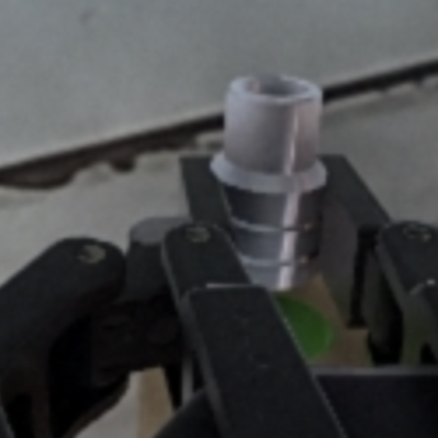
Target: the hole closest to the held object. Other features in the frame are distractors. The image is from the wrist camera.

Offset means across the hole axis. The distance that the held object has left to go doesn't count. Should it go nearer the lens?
No

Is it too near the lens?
Yes

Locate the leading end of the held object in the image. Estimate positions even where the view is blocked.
x=261, y=261

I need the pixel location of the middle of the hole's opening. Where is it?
x=273, y=325

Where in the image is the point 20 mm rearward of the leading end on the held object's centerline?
x=267, y=182

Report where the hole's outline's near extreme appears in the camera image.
x=271, y=359

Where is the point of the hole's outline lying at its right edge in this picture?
x=330, y=333

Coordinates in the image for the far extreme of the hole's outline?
x=275, y=295

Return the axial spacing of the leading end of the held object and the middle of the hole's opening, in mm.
19.4

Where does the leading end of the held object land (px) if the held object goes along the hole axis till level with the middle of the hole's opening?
x=256, y=333

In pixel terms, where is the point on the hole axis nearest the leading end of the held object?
x=279, y=254

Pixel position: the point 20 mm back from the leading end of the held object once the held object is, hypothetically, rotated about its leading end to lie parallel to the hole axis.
x=267, y=182
